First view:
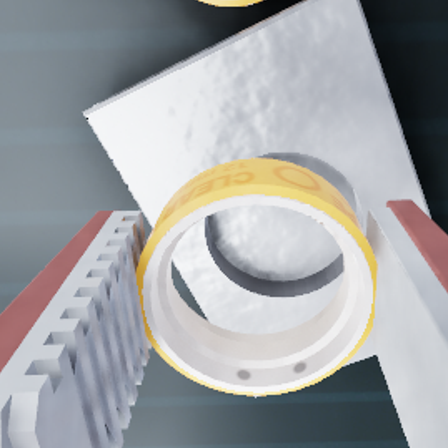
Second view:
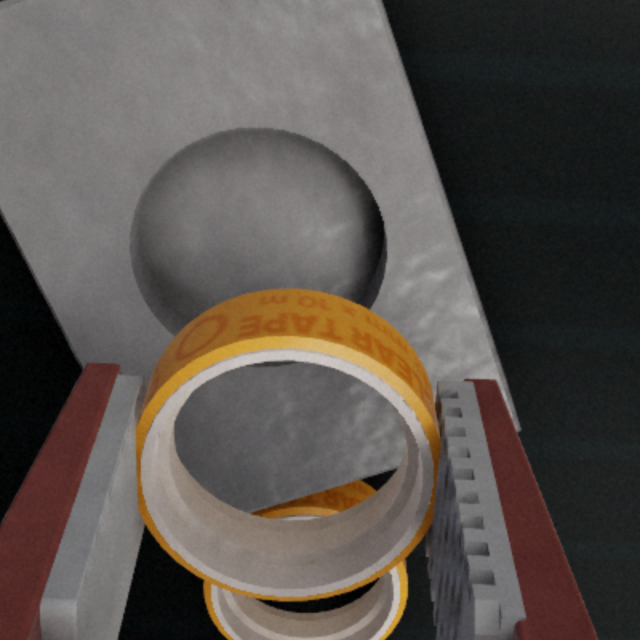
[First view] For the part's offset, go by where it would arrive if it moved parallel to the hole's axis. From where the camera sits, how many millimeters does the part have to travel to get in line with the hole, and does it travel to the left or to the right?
5 mm, to the right

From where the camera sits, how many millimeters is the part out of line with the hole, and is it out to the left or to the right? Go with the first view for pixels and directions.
5 mm, to the left

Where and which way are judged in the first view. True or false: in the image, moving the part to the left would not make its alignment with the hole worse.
False

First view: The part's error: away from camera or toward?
Toward the camera.

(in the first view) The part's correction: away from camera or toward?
Away from the camera.

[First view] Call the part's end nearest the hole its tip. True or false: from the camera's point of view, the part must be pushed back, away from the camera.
True
